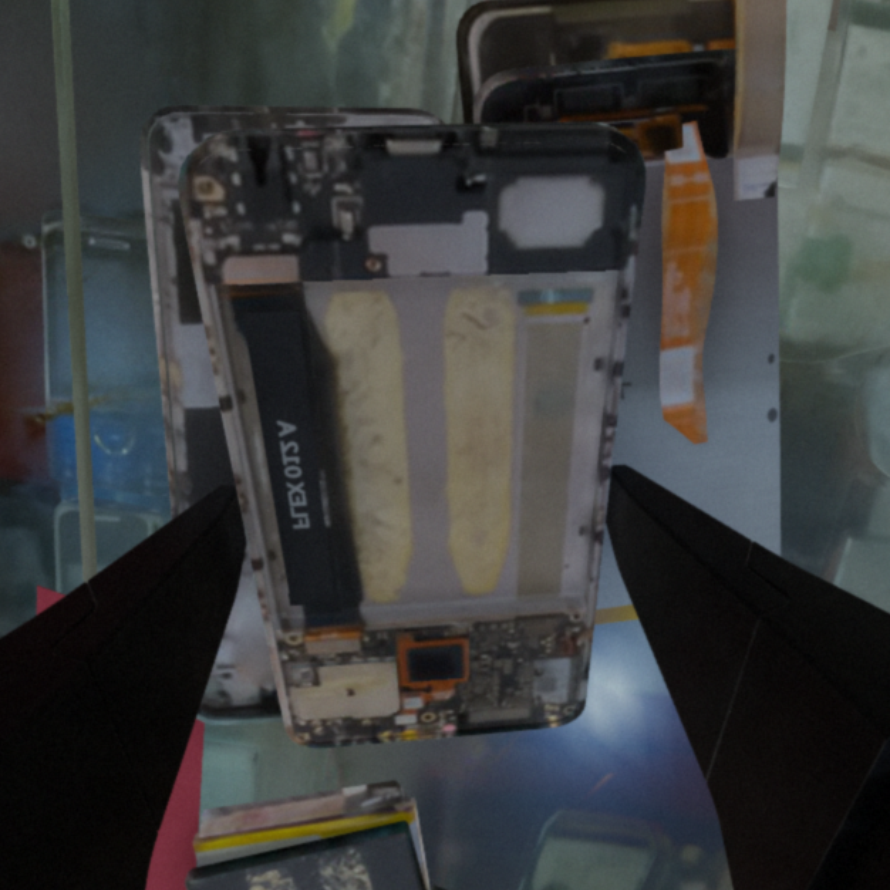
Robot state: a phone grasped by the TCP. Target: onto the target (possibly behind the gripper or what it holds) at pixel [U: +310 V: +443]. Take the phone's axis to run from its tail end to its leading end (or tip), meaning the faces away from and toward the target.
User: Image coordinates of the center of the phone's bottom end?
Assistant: [428, 490]
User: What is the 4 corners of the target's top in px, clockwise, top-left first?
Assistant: [133, 100], [456, 108], [450, 715], [185, 727]
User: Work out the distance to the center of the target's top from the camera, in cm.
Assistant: 17.3 cm
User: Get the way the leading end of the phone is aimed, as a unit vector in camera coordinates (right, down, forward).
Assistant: [-0.10, -0.48, 0.87]
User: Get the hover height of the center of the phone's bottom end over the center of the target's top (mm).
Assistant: 31
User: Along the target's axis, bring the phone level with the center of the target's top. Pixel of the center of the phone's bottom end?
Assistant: [427, 434]
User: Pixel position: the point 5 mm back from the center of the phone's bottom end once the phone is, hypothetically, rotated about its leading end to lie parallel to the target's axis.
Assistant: [428, 501]
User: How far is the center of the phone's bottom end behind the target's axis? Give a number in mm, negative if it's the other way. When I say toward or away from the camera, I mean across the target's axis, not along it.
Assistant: -7
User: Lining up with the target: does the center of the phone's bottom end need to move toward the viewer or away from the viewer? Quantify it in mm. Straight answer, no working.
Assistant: 7 mm away
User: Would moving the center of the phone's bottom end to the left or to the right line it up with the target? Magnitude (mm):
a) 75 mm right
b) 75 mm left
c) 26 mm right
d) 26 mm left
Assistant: d
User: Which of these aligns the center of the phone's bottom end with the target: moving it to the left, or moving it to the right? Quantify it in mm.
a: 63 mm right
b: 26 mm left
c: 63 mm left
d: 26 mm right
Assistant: b
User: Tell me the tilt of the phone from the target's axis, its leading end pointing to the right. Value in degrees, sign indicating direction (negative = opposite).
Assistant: -4
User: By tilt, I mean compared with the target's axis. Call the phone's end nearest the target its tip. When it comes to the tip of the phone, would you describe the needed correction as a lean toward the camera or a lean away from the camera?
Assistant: Away
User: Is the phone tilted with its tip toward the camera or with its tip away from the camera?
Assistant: It's tilted 15° with its tip toward the camera.
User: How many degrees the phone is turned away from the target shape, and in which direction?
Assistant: 2° counterclockwise
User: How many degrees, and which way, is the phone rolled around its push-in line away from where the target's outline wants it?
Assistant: 2° counterclockwise.
